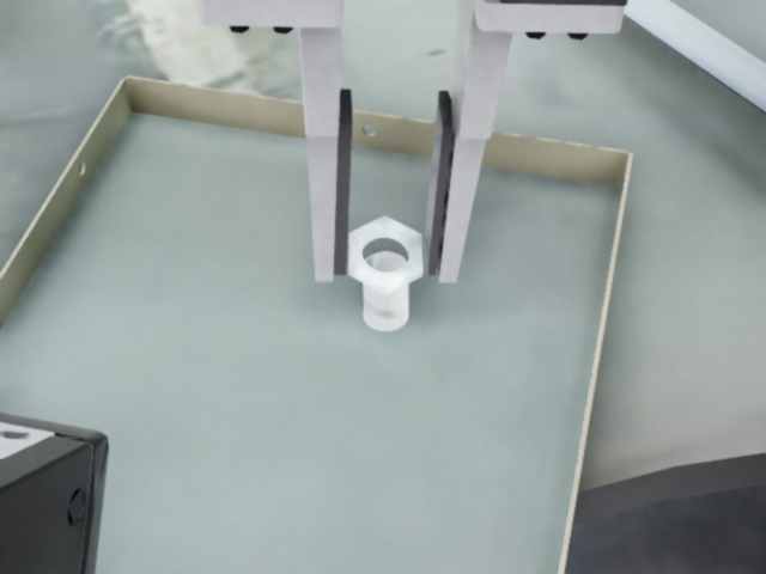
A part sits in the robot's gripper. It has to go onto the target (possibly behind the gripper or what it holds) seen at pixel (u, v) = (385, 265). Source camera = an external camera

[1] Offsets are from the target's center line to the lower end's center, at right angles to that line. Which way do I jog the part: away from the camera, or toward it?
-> away
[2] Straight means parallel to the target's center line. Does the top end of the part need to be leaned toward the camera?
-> No
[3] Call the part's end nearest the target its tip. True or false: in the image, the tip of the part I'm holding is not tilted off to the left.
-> False
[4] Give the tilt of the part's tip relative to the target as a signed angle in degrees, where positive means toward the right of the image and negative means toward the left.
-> -4.5°
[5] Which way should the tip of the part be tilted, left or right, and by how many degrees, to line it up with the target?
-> Right, 4.5 degrees
